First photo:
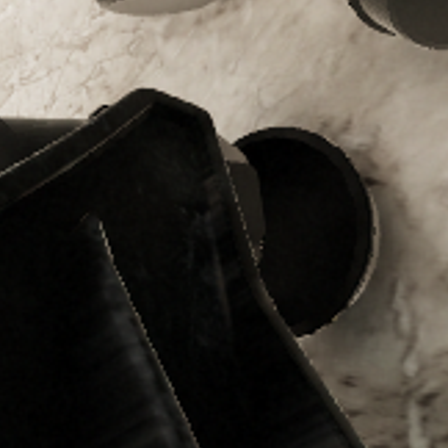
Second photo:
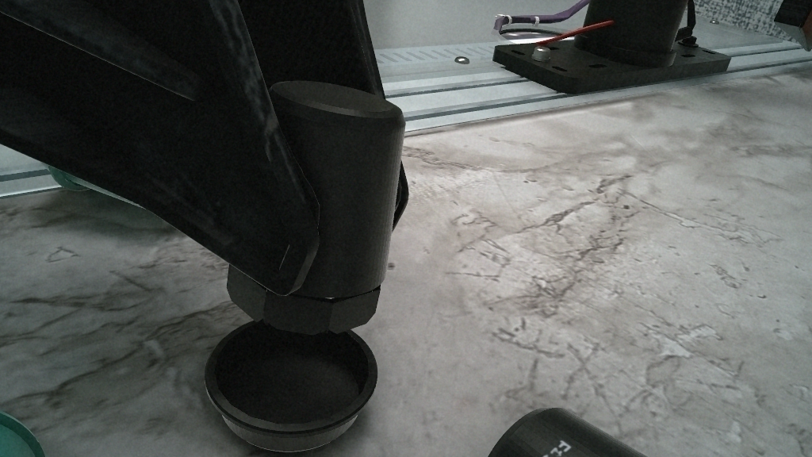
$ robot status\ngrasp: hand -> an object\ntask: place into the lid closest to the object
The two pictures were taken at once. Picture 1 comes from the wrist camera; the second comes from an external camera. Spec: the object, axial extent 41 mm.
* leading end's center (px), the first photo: (193, 224)
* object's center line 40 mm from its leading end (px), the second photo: (338, 101)
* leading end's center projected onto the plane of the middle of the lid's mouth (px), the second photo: (300, 360)
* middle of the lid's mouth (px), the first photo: (268, 231)
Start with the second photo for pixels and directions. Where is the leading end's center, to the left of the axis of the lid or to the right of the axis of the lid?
right
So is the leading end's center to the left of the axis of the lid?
no
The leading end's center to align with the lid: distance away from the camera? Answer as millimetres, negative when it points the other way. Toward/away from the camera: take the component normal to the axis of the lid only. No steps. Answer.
-2
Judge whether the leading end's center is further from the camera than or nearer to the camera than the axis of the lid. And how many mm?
further, 2 mm
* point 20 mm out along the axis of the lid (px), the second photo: (297, 290)
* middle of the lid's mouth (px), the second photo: (293, 365)
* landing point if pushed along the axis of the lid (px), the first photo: (258, 236)
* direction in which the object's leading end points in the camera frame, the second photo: [-0.21, 0.91, 0.37]
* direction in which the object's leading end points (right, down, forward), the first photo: [0.81, 0.08, 0.58]
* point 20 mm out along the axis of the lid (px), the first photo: (195, 217)
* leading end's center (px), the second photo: (304, 294)
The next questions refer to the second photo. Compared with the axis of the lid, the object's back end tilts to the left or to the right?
right
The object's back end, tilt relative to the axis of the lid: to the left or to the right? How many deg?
right, 6°
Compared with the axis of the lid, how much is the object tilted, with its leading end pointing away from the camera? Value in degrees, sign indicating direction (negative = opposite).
-7
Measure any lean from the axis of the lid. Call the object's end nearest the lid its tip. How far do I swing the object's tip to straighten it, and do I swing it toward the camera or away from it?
7°, away from the camera
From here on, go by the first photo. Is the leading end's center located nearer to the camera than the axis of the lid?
no
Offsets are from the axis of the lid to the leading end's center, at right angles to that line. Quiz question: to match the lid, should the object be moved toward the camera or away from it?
Toward it
